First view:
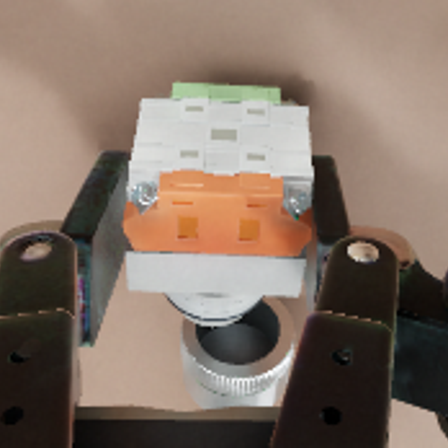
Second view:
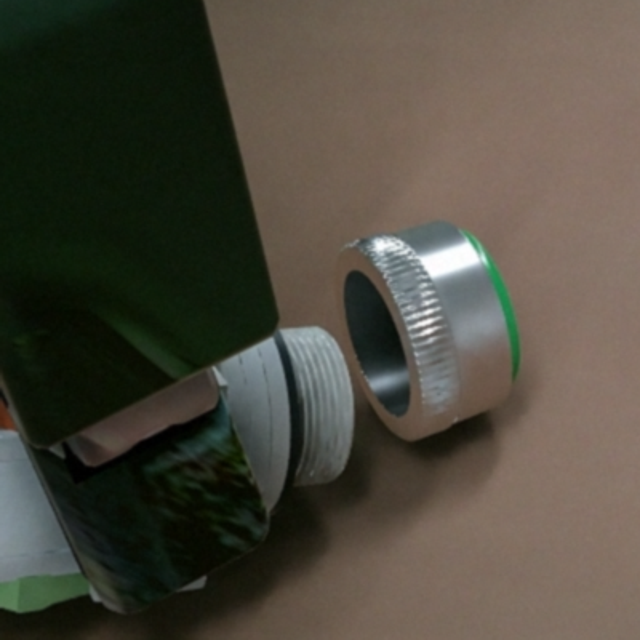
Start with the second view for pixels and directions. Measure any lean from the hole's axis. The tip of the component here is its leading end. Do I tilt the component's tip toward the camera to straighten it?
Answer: Yes.
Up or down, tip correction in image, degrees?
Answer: Up 13°
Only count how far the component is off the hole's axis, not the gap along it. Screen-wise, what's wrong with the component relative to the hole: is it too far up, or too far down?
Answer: It's too far down on the screen.
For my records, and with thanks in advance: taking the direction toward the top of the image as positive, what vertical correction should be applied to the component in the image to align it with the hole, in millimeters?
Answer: +5.4 mm
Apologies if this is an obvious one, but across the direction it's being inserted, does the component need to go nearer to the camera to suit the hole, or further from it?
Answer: further
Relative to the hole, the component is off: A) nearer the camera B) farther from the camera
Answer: A
